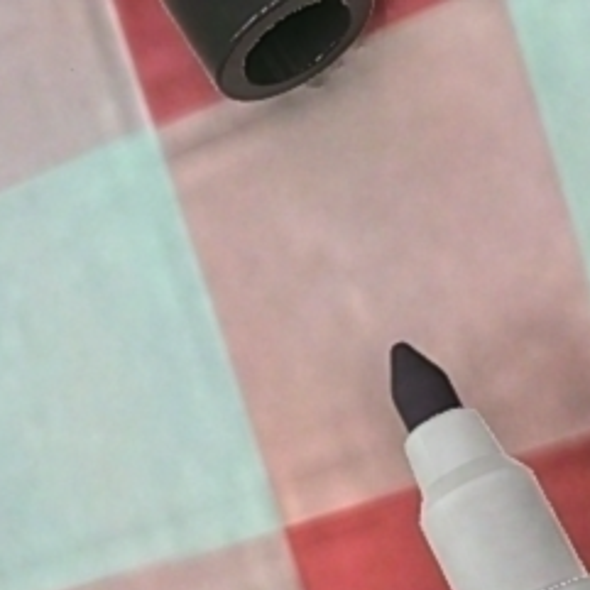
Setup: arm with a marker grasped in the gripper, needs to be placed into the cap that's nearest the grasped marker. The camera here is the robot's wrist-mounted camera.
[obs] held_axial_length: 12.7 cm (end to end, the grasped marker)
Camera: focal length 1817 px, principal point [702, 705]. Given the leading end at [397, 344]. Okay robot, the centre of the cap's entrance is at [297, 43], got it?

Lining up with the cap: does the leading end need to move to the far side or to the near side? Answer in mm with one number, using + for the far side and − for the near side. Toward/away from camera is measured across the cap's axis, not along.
5.3
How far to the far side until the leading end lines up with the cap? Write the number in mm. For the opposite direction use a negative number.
5.3
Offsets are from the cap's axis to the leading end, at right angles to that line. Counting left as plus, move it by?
-7.6 mm
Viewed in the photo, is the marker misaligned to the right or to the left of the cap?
Left
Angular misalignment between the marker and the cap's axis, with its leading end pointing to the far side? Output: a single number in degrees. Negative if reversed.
5
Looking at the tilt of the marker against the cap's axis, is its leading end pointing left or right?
Right
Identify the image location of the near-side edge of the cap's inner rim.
[282, 19]
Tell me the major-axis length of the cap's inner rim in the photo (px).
123
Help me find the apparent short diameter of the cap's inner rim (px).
54
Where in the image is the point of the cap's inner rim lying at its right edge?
[348, 8]
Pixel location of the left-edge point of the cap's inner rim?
[246, 78]
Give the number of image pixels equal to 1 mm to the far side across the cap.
5.0
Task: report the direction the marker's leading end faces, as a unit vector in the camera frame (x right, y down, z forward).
[-0.46, -0.88, 0.10]
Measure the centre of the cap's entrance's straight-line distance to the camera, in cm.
17.6 cm
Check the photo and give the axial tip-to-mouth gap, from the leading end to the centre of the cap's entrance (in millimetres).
28.7
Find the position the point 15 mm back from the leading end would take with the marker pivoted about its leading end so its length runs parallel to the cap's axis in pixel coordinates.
[495, 489]
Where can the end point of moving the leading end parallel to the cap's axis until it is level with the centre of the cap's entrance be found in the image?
[210, 69]
